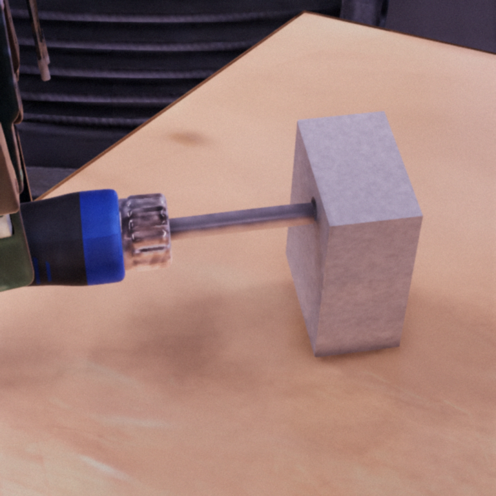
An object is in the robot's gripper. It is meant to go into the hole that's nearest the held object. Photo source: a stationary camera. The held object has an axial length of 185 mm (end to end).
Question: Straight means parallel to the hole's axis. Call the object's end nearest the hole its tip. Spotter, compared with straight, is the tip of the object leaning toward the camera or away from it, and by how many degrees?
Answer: Toward the camera, 5°
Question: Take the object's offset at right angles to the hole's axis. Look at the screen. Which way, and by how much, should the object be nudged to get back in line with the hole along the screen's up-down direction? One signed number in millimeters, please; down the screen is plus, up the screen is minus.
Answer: -1.6 mm
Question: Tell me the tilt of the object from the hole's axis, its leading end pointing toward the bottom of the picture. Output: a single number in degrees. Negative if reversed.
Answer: 0
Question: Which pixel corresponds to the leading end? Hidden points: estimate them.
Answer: [312, 213]
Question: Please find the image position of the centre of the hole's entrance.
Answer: [314, 208]
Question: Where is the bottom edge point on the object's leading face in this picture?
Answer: [314, 223]
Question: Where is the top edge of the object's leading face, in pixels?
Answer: [311, 202]
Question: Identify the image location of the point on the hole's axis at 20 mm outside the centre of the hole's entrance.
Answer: [260, 214]
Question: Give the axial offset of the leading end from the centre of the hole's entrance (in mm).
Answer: 0.7
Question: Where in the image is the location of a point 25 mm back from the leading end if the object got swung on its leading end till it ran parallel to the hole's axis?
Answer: [245, 220]
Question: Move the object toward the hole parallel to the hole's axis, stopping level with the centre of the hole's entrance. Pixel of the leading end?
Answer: [314, 212]
